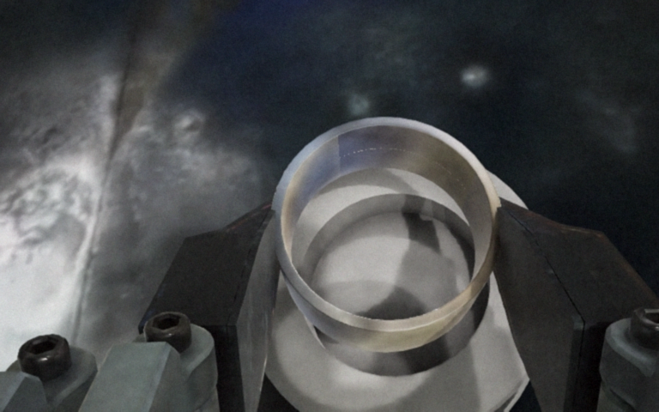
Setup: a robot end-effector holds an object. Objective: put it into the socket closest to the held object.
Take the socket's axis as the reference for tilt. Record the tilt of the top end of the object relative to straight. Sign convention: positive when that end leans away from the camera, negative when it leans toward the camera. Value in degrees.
-4°

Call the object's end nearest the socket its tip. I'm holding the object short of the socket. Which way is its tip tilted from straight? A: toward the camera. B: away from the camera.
B

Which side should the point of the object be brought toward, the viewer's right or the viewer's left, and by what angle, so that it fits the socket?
The viewer's right, 8°
